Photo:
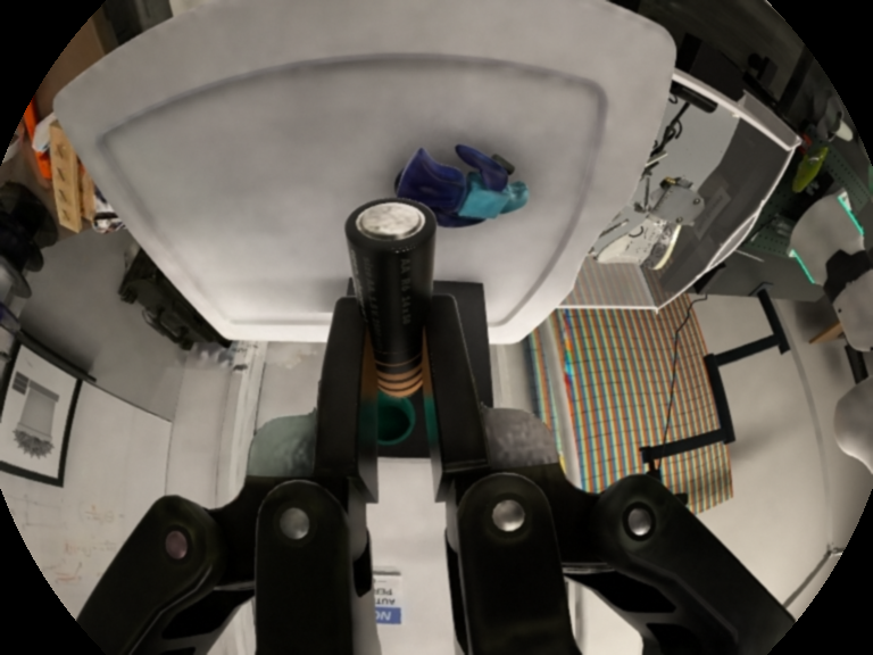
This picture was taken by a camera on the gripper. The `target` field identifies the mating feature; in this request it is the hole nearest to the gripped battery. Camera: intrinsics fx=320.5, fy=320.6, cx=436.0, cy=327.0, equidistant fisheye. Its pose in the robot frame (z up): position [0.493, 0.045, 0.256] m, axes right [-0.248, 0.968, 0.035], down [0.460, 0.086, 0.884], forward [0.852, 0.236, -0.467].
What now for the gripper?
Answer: Tilt the gripped battery's tail end 2.1 degrees right and 8.2 degrees down in the image, pivoting on its leading end. Shift the gripped battery 0.0050 m left and 0.0052 m down in the image. Then push it straight in.
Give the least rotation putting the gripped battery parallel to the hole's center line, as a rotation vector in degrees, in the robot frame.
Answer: [-1, 8, -2]
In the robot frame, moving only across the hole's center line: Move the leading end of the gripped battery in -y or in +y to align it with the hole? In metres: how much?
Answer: 0.0051 m -y
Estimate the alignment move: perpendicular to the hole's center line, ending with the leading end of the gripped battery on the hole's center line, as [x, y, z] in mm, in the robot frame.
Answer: [0.8, -5.1, 5.0]
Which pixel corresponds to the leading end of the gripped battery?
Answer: [400, 377]
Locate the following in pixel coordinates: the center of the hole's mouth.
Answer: [386, 416]
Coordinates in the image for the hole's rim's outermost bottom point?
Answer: [385, 441]
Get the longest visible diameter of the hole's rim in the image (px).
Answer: 50
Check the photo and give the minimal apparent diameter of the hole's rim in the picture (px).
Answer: 48
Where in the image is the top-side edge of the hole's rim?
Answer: [387, 392]
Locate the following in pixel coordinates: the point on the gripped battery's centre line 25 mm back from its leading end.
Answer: [395, 321]
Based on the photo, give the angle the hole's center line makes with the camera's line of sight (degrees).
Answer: 12.4
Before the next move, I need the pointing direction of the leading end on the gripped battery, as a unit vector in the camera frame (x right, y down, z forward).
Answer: [-0.06, 0.59, 0.81]
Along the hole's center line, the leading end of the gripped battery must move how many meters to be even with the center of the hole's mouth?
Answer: Can't tell exactly from nearly end-on: probably 0.0230 to 0.0350 m. A side view would help.
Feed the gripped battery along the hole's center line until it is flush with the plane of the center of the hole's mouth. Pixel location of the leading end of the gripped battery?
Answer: [401, 403]
